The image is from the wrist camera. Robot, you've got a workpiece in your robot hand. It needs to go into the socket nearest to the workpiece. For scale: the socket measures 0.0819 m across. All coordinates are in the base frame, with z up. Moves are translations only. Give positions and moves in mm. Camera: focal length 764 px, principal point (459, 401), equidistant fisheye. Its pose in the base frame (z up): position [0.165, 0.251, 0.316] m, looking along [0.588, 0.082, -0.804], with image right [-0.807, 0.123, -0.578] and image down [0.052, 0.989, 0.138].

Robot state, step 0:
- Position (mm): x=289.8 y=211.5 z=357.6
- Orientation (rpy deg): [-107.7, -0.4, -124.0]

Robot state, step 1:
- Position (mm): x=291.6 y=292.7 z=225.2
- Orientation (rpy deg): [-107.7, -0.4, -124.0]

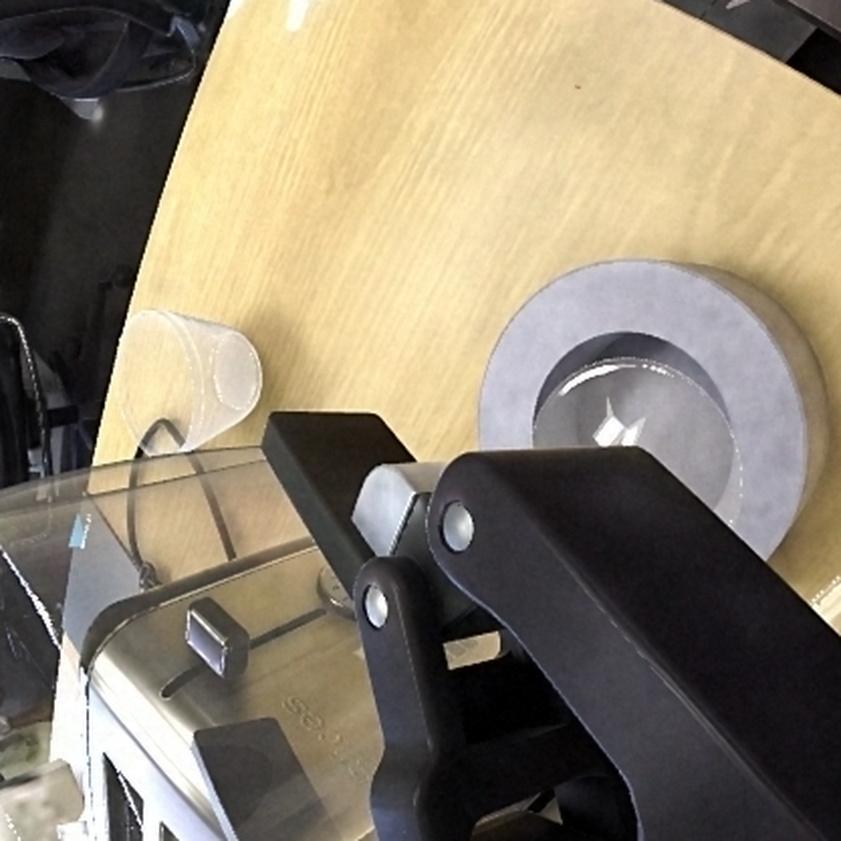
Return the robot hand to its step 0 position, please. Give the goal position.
x=289.8 y=211.5 z=357.6

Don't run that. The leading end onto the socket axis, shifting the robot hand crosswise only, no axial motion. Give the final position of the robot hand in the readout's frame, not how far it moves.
x=302.2 y=285.4 z=225.2

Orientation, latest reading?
[-107.7, -0.4, -124.0]

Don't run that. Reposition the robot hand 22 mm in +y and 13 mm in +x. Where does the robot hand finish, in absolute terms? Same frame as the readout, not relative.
x=304.6 y=314.7 z=225.2
